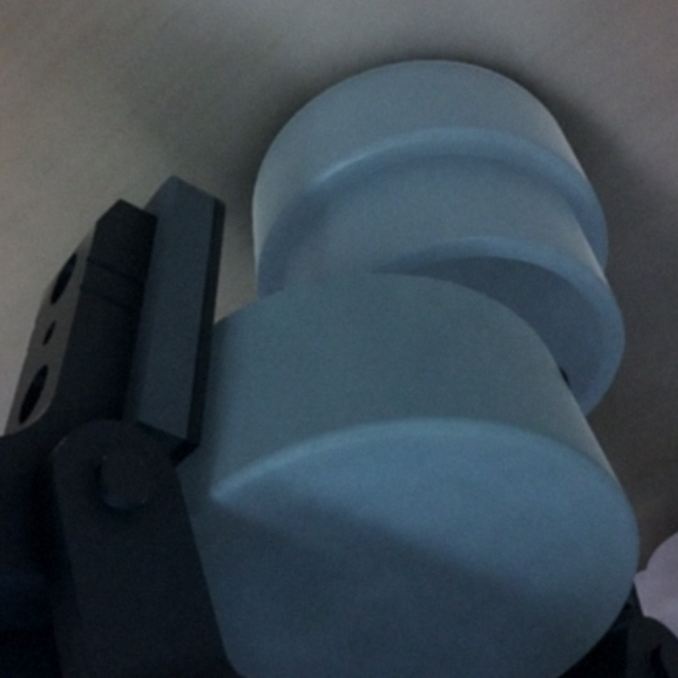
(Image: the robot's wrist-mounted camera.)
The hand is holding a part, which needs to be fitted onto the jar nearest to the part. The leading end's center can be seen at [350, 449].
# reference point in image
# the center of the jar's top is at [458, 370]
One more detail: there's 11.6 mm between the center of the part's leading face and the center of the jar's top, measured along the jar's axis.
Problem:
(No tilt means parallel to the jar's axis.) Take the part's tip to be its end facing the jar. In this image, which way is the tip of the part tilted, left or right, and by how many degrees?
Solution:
Left, 4 degrees

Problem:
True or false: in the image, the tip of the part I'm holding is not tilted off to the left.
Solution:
False

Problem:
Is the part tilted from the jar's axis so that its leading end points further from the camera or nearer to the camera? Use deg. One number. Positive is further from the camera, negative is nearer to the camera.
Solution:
3

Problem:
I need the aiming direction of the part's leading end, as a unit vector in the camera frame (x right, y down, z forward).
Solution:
[-0.12, -0.57, 0.81]

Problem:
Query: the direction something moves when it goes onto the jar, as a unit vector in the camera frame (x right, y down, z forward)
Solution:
[-0.06, -0.63, 0.78]

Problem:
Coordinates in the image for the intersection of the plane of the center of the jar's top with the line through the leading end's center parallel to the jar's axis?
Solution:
[340, 381]

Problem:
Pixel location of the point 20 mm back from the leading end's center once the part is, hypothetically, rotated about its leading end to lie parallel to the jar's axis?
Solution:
[371, 596]
